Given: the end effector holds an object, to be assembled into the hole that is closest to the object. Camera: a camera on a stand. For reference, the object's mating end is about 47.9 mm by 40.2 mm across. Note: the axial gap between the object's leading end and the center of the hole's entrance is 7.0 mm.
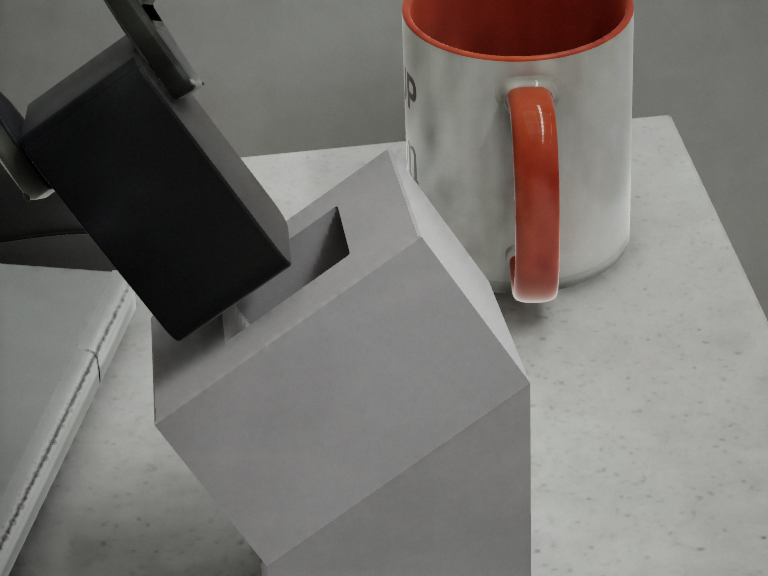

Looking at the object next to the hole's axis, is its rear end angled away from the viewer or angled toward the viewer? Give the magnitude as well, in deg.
0 deg

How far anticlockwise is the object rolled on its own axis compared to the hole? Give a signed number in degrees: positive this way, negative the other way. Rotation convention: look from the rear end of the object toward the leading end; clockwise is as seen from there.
-2

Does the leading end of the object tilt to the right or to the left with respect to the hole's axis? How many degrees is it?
0 deg

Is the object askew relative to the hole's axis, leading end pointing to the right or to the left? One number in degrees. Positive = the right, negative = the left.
0

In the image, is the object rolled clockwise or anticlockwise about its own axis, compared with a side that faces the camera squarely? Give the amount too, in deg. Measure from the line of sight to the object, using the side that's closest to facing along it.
clockwise, 10 deg

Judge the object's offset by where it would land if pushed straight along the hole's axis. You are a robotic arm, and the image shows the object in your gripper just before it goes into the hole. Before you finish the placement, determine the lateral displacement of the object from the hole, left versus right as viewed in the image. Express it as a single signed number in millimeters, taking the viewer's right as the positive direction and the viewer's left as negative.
-13.1 mm

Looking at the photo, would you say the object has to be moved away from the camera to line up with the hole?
Yes
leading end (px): x=235, y=284
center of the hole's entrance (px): x=282, y=272
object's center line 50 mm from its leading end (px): x=132, y=150
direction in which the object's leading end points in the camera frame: [0.58, 0.76, 0.29]
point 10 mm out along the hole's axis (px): x=262, y=245
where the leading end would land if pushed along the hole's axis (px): x=249, y=302
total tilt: 0 deg
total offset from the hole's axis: 13.9 mm
